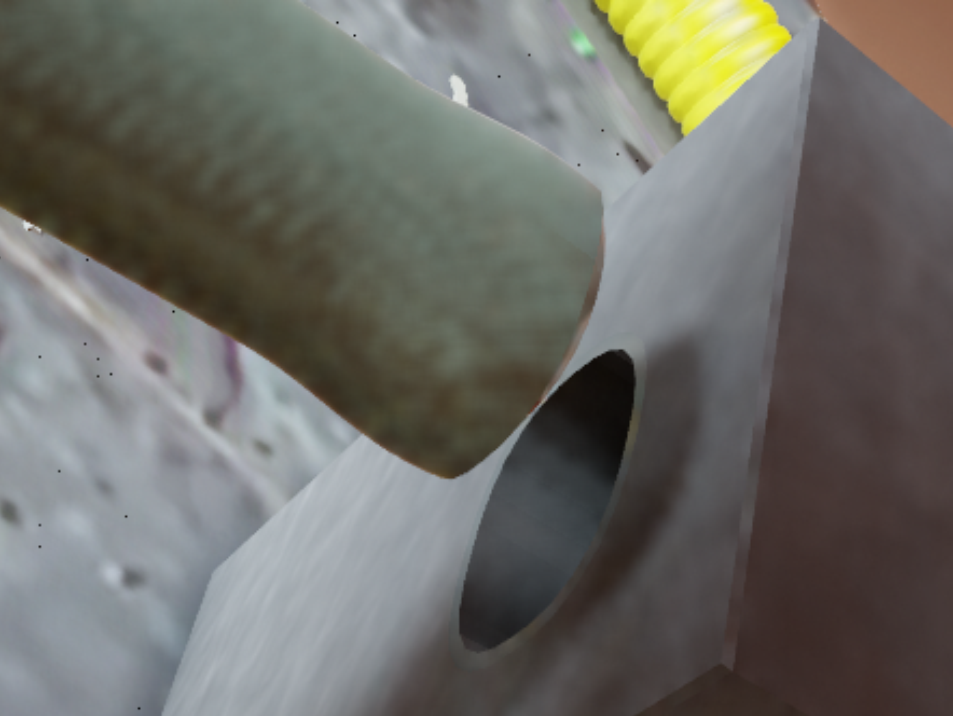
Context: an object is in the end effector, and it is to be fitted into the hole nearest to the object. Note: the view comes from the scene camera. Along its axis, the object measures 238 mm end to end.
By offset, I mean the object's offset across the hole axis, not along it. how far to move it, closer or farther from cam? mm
farther, 12 mm
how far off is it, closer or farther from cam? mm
closer, 12 mm
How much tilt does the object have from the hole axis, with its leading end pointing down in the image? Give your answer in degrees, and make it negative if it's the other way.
0
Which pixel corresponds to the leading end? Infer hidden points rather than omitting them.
(534, 342)
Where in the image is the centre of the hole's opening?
(545, 497)
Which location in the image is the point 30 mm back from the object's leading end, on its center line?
(165, 106)
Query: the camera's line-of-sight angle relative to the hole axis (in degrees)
69°
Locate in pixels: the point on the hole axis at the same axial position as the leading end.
(427, 425)
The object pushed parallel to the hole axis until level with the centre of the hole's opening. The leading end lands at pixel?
(657, 422)
